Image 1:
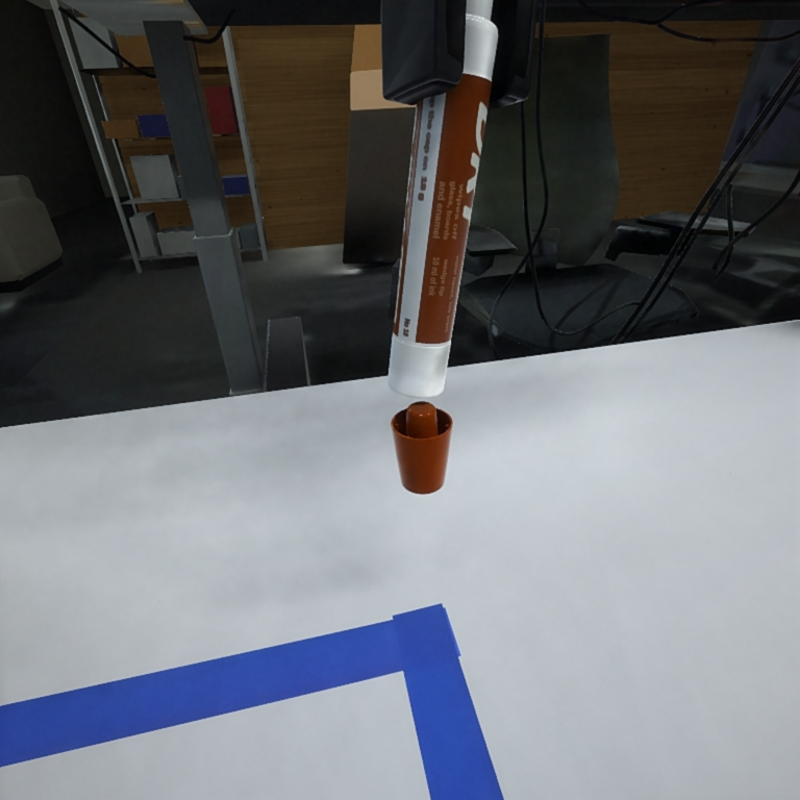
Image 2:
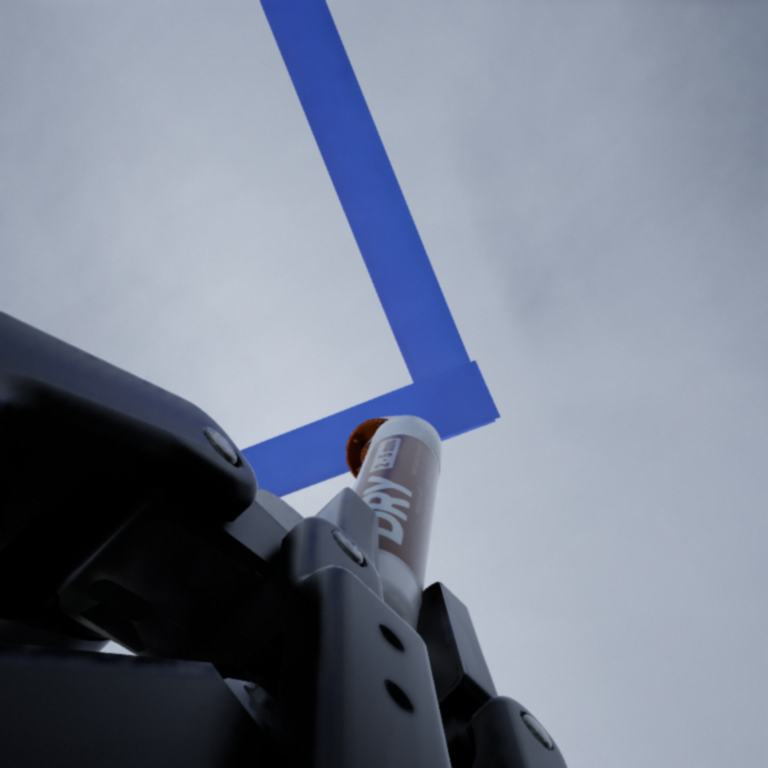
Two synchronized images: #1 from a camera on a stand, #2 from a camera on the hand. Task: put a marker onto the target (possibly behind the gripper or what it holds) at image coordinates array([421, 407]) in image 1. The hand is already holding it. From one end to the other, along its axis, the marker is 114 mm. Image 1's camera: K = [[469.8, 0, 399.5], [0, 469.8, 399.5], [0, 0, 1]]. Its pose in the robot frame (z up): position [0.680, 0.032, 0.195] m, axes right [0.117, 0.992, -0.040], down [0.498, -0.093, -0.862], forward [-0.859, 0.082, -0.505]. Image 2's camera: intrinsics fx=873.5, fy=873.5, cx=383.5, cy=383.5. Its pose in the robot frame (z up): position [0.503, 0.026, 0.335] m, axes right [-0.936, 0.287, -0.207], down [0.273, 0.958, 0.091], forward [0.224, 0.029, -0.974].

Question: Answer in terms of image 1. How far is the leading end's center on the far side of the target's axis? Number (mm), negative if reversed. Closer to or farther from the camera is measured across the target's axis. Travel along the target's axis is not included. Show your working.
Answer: Image 1: leading end at (415, 386), target at (421, 407)
Image 2: leading end at (406, 449), target at (376, 458)
Let g be the gap along the axis, d the offset away from image 1's camera, and s the offset to the right in image 1
s ≈ -1.7 mm
In image 1 it looks 6.7 mm out along the axis: 0.85 g + 0.52 d = 6.7
In image 2 it looks -7.3 mm out along the axis: 0.28 g - 0.82 d + 0.49 s = -7.3
Solving: g = 2.5 mm, d = 8.8 mm
Answer: 8.8

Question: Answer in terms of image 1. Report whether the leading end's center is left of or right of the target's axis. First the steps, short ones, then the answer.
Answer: Leading end at (415, 386), target at (421, 407)
Gap along the axis ≈ 2.6 mm
Pushed straight on, it lands at (415, 393)
Its miss has a component of 5.5 px left
Scale that way ≈ 3.22 px/mm
Offset = 5.5 / 3.22 = 1.7 mm
Answer: Left

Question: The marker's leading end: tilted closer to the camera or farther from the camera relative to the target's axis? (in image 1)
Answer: Closer
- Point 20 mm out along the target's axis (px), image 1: (420, 346)
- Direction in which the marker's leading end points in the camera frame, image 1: [-0.10, 0.89, 0.43]
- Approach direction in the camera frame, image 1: [0.04, 0.86, 0.50]
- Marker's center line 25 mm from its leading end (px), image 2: (398, 482)
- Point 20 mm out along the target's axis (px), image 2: (358, 473)
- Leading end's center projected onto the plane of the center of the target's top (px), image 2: (408, 447)
